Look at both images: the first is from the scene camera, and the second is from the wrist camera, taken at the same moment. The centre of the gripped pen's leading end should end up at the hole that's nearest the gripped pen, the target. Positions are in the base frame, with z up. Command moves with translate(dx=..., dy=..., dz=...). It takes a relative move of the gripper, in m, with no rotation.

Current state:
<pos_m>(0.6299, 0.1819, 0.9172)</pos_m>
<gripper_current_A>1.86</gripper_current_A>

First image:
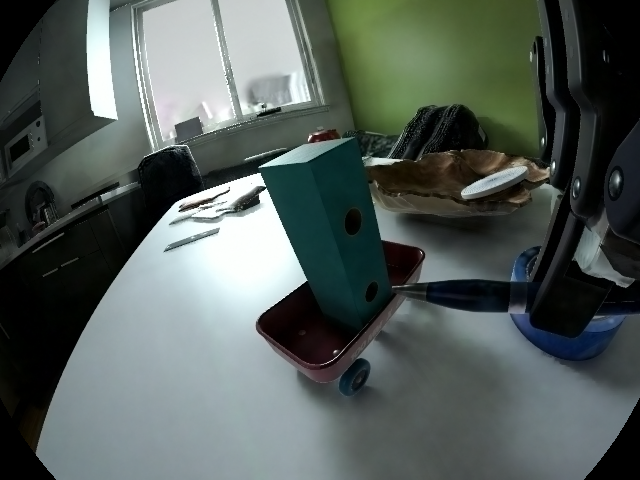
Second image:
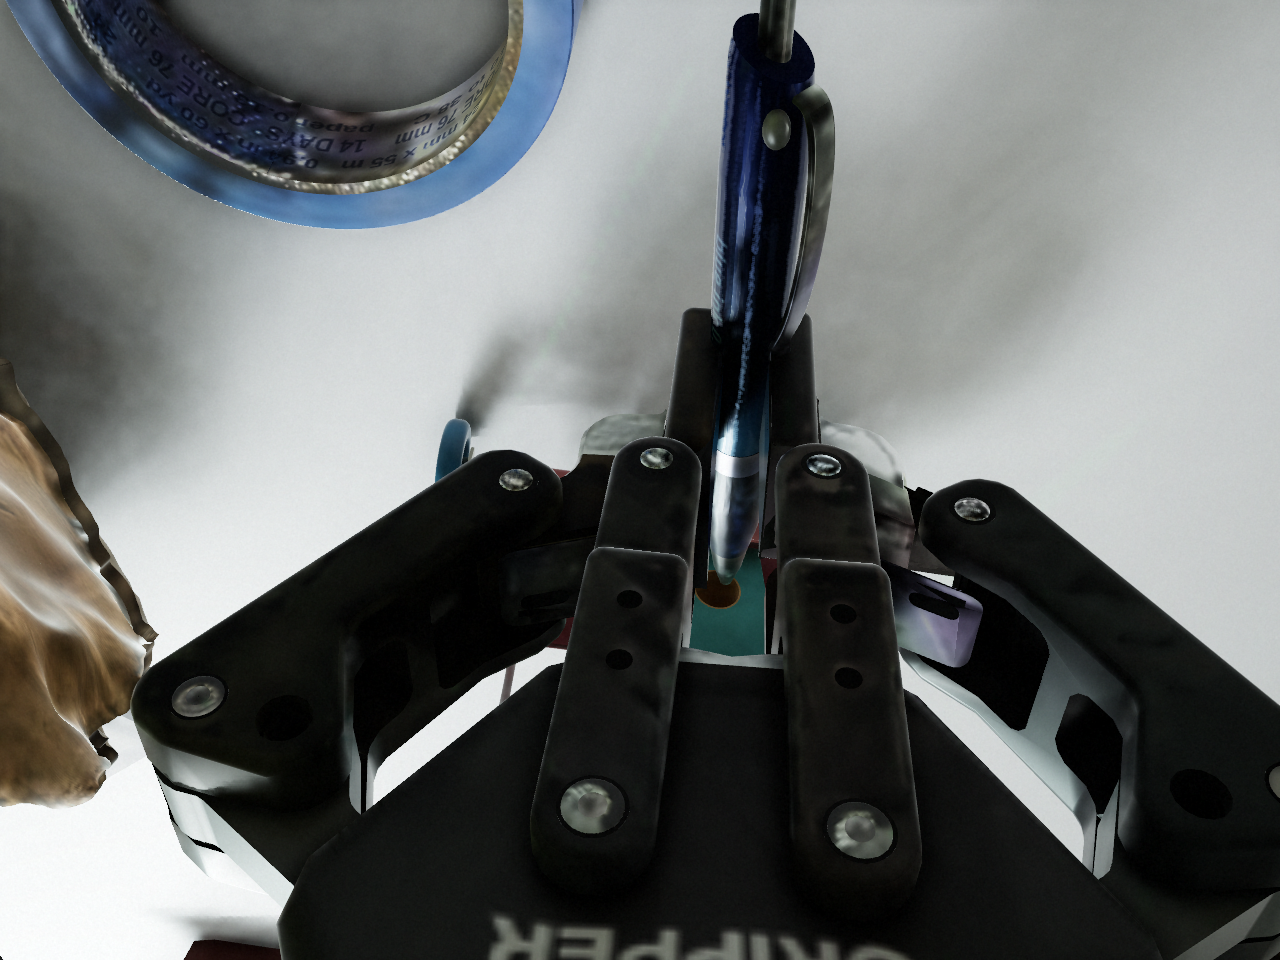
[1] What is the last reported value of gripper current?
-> 1.86 A
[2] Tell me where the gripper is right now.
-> (0.6299, 0.1819, 0.9172)
